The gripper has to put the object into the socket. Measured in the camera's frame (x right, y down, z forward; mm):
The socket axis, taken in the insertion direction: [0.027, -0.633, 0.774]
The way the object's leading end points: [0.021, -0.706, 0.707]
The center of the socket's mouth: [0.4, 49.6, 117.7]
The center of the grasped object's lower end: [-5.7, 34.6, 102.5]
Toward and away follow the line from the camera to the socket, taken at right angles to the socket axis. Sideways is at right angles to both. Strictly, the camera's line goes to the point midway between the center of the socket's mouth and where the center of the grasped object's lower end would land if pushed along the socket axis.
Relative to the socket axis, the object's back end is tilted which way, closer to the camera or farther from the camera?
Farther

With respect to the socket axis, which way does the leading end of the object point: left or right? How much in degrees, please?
Left, 1 degree

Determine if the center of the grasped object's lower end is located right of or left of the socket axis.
Left

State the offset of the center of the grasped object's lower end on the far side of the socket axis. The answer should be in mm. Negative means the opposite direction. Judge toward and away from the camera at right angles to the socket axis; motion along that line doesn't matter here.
-21.0
